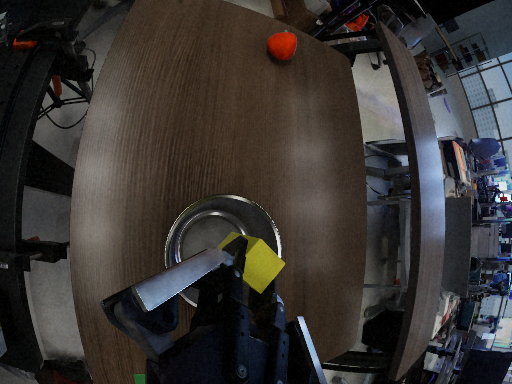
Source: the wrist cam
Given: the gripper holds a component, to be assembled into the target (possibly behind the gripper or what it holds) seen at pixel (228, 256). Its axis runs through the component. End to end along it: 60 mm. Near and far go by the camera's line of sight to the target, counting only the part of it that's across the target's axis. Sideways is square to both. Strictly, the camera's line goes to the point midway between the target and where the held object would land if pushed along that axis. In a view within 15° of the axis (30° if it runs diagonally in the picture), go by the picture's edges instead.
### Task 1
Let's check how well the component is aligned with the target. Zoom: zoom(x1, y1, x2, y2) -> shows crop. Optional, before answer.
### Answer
zoom(90, 140, 310, 360)
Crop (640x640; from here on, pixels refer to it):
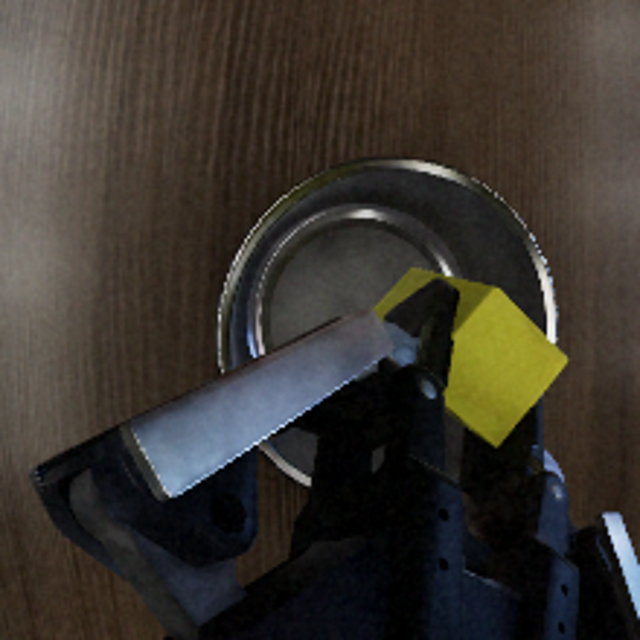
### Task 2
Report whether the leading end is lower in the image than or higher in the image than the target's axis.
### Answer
higher
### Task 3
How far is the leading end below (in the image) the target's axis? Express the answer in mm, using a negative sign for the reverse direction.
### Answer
-4.4
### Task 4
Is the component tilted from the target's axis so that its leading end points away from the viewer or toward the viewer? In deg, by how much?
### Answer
0 degrees
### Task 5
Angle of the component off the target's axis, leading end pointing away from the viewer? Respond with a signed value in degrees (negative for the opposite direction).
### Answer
0
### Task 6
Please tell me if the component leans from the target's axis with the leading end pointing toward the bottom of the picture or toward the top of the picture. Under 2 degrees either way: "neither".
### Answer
neither
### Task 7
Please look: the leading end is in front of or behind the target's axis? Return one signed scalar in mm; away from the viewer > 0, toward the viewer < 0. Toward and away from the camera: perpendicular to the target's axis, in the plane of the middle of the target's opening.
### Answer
1.0
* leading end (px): [413, 328]
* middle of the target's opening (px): [403, 338]
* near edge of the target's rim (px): [243, 261]
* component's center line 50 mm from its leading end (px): [482, 360]
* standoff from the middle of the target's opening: 1.8 mm
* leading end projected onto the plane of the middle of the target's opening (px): [411, 327]
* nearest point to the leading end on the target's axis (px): [405, 339]
